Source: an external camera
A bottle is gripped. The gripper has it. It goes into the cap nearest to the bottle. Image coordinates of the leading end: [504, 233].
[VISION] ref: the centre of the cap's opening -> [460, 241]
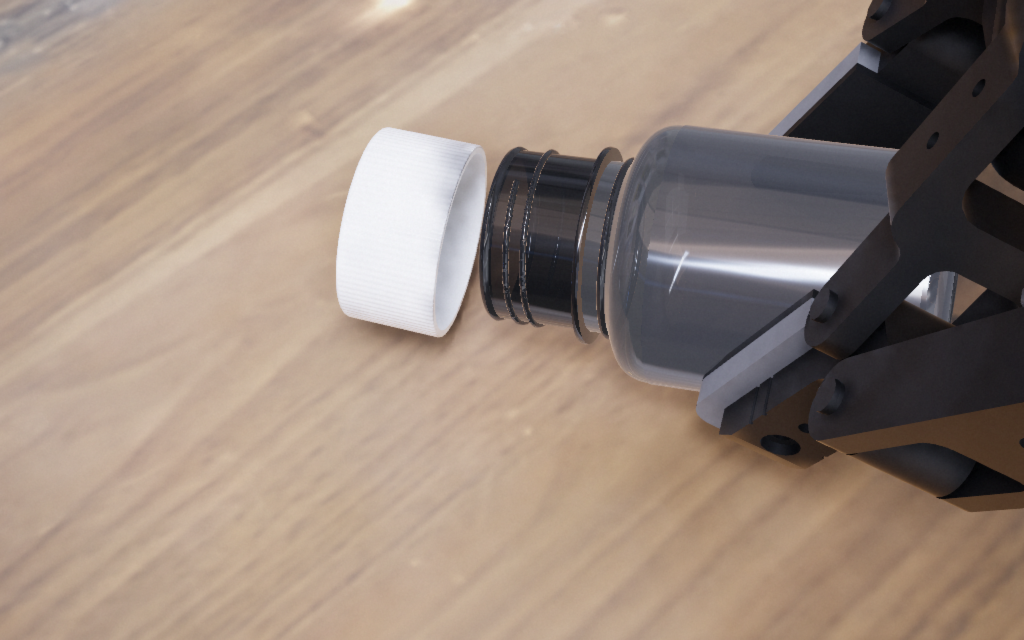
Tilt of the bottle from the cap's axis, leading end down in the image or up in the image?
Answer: down
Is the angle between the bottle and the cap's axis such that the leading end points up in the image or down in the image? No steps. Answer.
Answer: down
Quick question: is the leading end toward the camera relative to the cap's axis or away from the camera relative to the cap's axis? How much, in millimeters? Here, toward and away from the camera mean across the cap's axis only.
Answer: 0 mm
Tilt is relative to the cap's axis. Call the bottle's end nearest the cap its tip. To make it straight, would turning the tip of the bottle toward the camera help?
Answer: Yes
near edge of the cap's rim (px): [442, 238]
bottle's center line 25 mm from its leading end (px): [636, 250]
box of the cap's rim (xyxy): [434, 153, 484, 329]
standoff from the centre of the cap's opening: 8 mm
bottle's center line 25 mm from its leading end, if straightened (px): [636, 261]
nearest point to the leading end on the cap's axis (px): [501, 250]
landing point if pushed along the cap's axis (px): [464, 224]
